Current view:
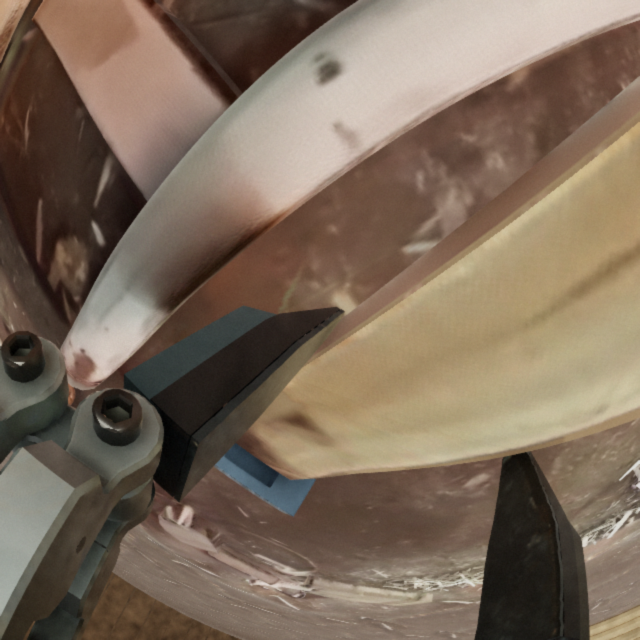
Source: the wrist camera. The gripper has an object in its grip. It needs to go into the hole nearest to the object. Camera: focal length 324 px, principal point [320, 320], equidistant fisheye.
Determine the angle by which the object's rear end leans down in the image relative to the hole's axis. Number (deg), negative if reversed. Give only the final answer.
-1.0
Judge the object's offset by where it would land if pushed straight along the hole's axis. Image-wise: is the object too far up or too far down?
Too far up
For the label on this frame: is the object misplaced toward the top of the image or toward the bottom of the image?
Top
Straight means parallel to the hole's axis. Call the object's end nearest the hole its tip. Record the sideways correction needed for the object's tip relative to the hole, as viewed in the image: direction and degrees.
Right, 3.6°
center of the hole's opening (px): [239, 452]
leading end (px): [259, 447]
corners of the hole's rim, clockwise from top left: [209, 414], [282, 468], [269, 488], [194, 433]
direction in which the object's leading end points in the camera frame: [-0.46, 0.42, 0.78]
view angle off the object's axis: 17.9°
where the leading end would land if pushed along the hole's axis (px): [257, 448]
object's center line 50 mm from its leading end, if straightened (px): [282, 442]
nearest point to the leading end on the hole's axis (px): [240, 452]
